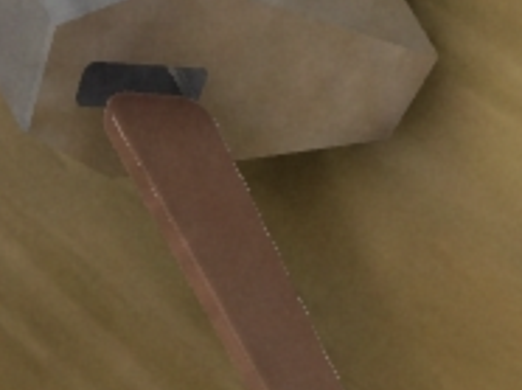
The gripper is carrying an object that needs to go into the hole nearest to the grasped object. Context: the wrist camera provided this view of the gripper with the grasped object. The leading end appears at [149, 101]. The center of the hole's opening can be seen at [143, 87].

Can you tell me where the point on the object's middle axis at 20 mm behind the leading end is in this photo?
[232, 264]
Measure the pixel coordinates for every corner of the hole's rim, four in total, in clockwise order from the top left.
[86, 60], [211, 68], [194, 110], [72, 106]
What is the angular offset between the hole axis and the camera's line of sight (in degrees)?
51.8
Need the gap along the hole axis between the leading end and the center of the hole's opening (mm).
2.9
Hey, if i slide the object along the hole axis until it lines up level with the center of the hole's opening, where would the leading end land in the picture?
[136, 78]
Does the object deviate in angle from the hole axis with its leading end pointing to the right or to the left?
Right
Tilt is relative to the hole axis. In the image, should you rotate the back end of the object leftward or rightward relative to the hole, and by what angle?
Rightward, 2.3°
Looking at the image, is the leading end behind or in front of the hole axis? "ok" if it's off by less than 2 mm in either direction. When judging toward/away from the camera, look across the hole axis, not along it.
ok
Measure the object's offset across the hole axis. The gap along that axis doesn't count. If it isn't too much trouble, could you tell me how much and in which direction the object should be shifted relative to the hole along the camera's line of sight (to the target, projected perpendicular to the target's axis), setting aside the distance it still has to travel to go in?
1.5 mm away from the camera
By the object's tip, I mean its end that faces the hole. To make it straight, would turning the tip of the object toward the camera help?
Yes
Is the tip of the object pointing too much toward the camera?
No
